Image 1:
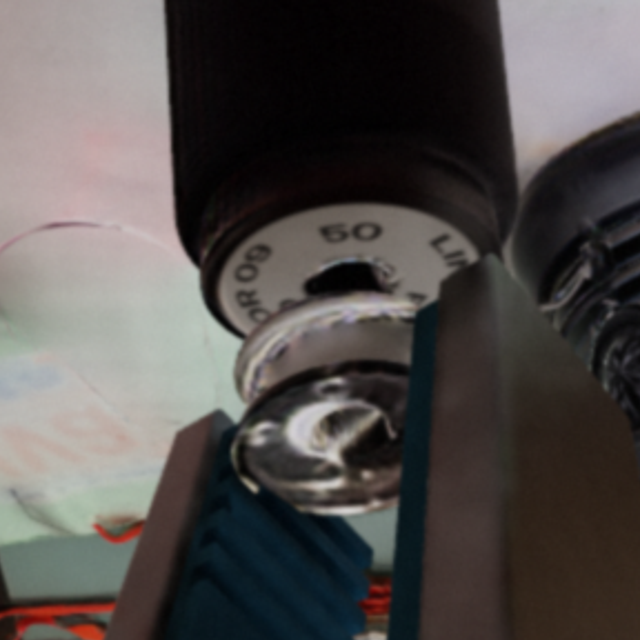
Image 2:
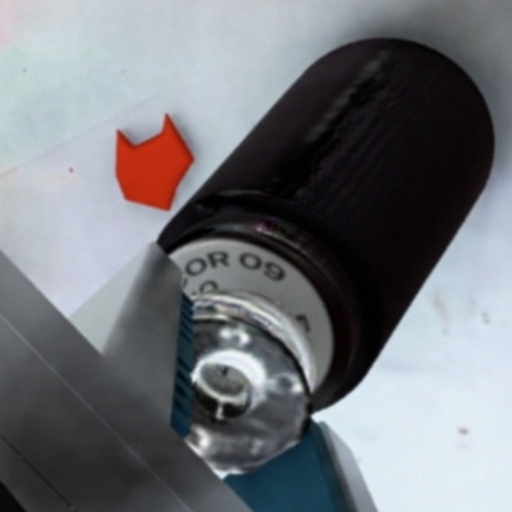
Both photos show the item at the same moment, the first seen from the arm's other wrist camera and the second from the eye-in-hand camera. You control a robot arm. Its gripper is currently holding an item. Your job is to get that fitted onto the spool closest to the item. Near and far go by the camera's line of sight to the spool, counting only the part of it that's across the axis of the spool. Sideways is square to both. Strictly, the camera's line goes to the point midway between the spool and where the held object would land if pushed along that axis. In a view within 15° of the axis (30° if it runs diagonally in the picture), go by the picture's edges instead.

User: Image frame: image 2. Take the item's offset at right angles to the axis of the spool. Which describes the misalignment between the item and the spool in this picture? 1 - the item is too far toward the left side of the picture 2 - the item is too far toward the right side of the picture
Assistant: 2

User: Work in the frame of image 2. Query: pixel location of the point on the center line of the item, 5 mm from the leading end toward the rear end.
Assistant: (228, 378)

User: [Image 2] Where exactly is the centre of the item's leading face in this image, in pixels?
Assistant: (235, 359)

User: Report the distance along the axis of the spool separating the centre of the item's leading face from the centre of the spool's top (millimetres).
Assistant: 11.5 mm

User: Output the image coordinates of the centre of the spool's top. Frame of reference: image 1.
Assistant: (351, 283)

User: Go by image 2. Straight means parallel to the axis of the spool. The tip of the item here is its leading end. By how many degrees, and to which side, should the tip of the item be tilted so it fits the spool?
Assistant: 8° to the right

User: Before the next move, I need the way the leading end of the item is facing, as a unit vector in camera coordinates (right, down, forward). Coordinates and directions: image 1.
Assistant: [-0.07, -0.65, 0.76]

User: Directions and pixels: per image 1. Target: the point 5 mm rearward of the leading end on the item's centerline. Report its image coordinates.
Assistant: (348, 405)

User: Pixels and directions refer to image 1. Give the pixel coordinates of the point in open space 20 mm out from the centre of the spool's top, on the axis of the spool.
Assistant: (363, 461)

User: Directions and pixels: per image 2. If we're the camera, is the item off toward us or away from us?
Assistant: toward us

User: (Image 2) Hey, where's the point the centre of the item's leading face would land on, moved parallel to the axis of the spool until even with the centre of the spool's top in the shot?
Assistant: (262, 323)

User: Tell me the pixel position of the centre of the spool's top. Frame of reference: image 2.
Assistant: (239, 331)

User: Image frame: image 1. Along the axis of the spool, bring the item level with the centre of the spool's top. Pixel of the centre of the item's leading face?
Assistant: (337, 264)

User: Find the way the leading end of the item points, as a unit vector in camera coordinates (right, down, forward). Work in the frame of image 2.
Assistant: [0.28, -0.38, 0.88]

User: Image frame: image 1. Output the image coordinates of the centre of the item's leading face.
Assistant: (342, 362)
